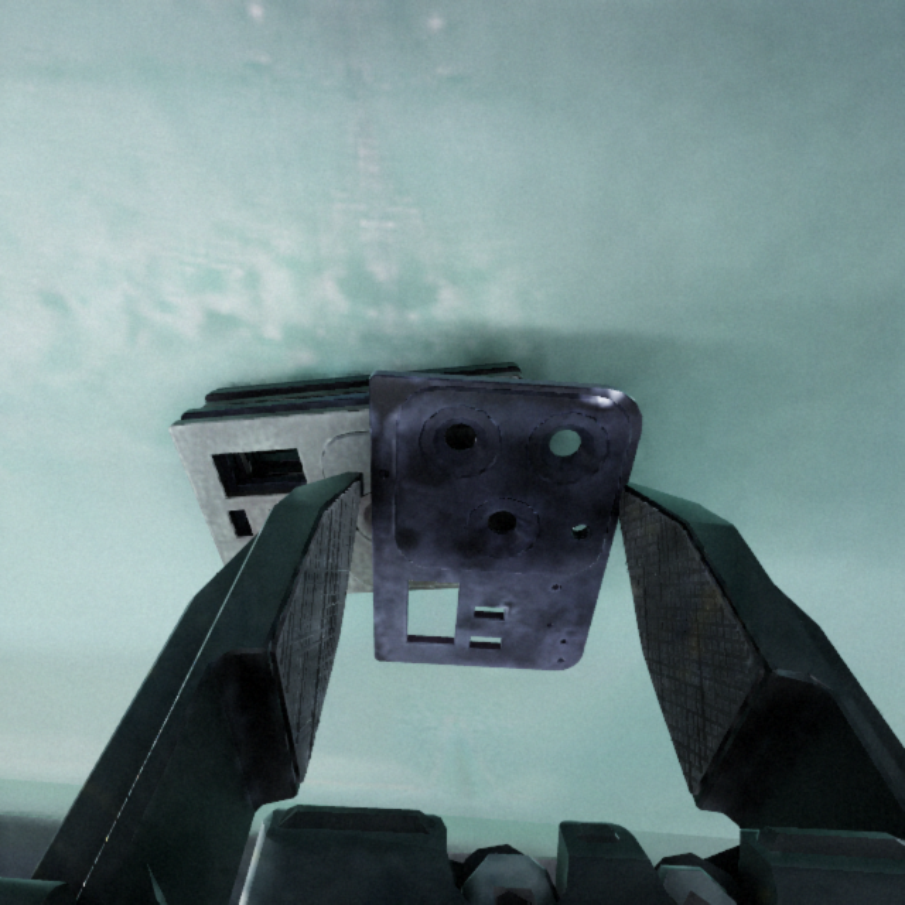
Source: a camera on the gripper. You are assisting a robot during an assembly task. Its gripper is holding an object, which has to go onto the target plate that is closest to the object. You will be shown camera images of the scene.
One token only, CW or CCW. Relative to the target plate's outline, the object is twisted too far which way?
CW
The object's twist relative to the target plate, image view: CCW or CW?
CW
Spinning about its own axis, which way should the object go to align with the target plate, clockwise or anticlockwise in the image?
It should go anticlockwise.
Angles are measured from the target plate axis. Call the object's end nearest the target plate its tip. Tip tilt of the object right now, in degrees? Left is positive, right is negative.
+2°
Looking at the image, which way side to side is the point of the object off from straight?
Left
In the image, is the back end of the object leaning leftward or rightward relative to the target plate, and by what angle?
Rightward, 2°
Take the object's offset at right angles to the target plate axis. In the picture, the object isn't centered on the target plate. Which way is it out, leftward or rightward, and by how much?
Rightward, 14.7 mm
